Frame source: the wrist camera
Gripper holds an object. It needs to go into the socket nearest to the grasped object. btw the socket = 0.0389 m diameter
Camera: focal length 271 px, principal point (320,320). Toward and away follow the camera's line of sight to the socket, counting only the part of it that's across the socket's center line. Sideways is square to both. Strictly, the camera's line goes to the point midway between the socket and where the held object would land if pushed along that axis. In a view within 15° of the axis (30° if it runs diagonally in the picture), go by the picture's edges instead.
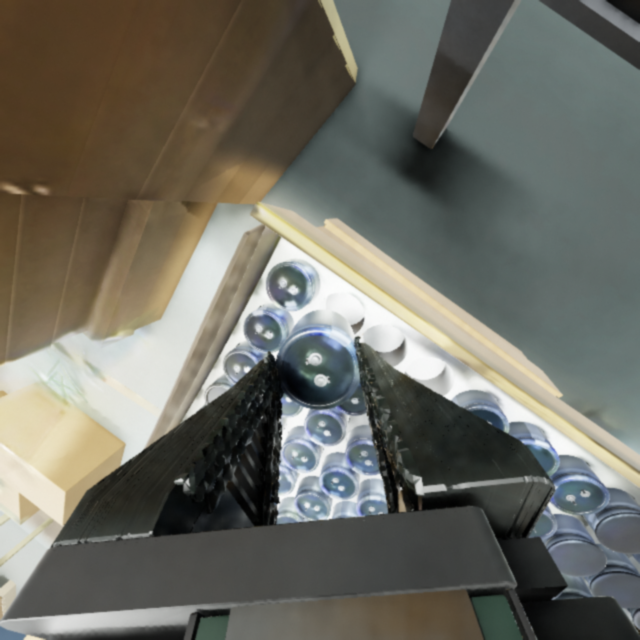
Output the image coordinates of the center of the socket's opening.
(340,316)

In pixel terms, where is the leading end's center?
(322,339)

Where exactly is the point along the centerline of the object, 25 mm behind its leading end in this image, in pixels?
(321,352)

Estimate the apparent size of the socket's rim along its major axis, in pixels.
48 px

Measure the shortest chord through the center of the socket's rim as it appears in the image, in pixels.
45 px

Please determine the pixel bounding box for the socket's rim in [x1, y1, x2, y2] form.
[317, 292, 364, 338]

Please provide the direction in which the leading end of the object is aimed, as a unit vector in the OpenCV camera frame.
[0.05, -0.19, 0.98]

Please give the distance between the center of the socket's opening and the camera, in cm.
22.4 cm

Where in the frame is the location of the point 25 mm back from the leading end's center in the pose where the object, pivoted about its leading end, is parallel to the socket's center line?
(312,357)

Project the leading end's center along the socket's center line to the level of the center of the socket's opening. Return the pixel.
(338,312)

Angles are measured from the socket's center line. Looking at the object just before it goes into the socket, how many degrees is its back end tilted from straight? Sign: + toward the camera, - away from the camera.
+11°

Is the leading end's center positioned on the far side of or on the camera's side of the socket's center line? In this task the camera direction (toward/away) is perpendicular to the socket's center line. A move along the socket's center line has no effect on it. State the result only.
camera's side

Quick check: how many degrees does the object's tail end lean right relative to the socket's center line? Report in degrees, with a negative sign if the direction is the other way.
6

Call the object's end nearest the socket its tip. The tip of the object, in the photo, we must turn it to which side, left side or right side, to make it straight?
right

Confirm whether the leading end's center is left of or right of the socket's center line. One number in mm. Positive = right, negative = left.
-3

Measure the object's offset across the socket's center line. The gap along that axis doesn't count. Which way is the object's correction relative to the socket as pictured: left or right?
Right
